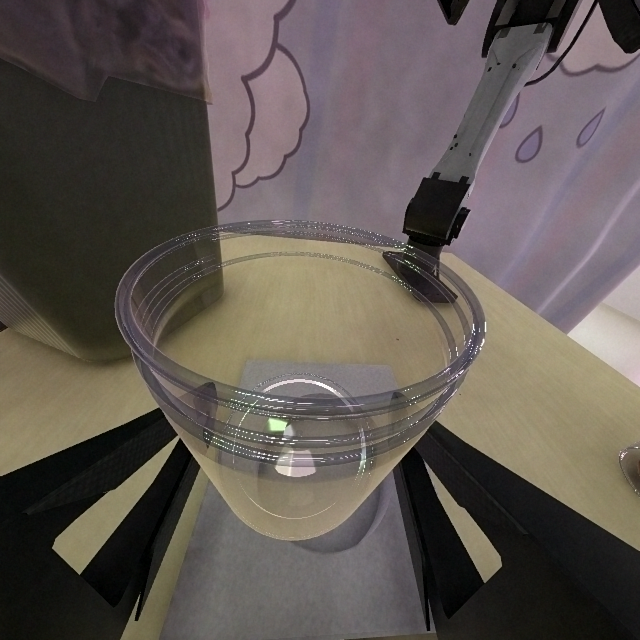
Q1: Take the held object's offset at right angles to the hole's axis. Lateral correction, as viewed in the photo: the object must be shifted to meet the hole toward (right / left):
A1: Right
